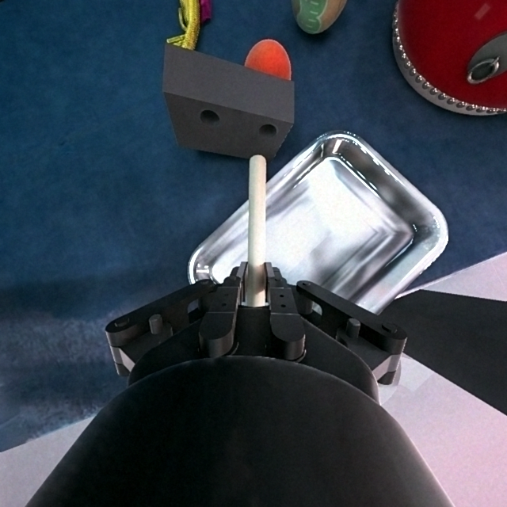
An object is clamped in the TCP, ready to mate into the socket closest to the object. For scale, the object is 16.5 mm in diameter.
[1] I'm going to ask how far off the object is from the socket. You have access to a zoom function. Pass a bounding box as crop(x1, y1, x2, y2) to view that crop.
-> crop(210, 90, 330, 210)
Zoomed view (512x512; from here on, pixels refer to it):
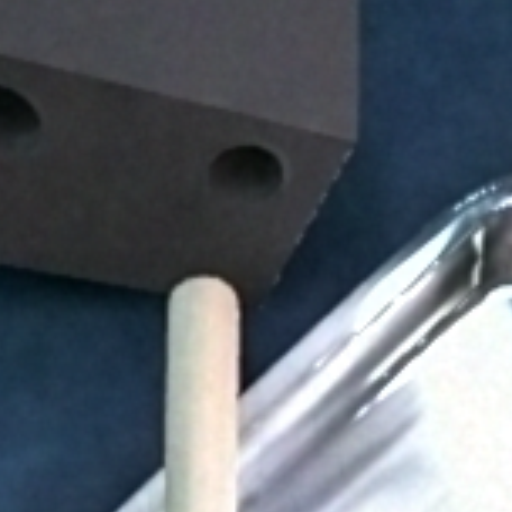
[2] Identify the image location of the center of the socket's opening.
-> (245, 176)
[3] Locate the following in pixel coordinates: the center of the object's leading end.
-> (203, 293)
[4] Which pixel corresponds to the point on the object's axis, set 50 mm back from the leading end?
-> (200, 496)
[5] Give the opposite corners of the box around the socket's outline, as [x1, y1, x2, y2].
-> [207, 144, 283, 205]
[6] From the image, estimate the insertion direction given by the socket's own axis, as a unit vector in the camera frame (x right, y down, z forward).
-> [0.02, -1.00, 0.07]
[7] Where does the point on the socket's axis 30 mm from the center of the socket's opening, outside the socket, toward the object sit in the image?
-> (243, 301)
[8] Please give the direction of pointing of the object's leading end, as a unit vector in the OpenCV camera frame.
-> [0.02, -0.99, 0.10]
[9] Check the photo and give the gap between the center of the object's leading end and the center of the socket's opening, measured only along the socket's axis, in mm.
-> 23.0 mm
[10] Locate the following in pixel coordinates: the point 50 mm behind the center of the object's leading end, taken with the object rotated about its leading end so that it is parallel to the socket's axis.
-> (199, 498)
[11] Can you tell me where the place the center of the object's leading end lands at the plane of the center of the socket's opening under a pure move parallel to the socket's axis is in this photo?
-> (205, 201)
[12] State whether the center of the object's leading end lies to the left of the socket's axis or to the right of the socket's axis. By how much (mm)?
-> Left, 9.3 mm
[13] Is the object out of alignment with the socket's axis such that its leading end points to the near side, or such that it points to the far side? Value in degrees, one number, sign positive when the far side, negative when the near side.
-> 1
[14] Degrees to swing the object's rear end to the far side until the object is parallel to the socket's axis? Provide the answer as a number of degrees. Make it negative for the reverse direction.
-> 1
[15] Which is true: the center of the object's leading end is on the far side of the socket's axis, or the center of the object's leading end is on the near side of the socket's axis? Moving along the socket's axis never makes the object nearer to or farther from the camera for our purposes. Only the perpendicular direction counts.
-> Far side
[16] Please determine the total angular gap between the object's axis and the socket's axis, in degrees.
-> 1 degree
